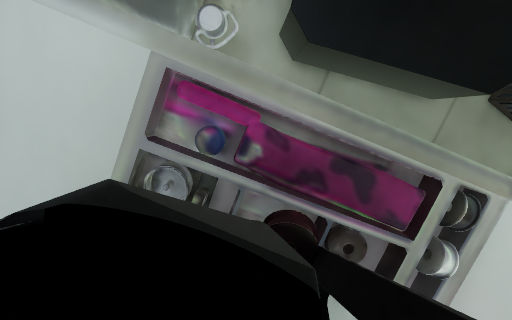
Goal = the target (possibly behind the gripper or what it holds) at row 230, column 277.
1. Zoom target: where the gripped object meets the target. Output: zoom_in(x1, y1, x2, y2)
zoom_in(180, 60, 440, 320)
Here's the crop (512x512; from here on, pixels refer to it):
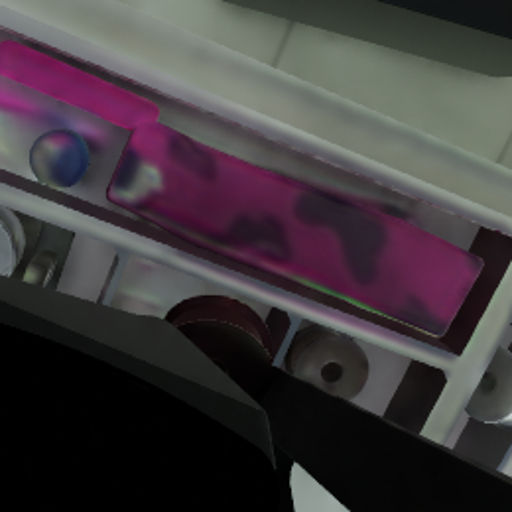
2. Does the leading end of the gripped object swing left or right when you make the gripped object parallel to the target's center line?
Left
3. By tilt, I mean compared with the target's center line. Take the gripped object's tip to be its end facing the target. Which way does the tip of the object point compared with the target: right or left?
Right
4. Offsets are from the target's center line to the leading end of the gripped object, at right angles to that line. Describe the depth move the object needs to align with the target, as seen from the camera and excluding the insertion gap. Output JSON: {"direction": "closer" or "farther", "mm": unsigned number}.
{"direction": "farther", "mm": 12.9}
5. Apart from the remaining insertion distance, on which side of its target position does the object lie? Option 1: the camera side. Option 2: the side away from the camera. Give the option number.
1
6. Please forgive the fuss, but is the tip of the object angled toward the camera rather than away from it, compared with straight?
Yes
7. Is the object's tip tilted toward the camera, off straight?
Yes.
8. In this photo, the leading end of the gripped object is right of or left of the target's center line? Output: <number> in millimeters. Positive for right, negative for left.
+4.0
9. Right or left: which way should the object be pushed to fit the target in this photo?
It should be pushed to the left.
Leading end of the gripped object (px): (213,342)
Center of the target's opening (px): (191,336)
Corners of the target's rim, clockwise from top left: (130,252), (295,314), (248,414), (87,358)
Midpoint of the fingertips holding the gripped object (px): (200,374)
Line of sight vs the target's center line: 27 degrees
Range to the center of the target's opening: 13.0 cm
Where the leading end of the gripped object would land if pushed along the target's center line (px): (192,284)
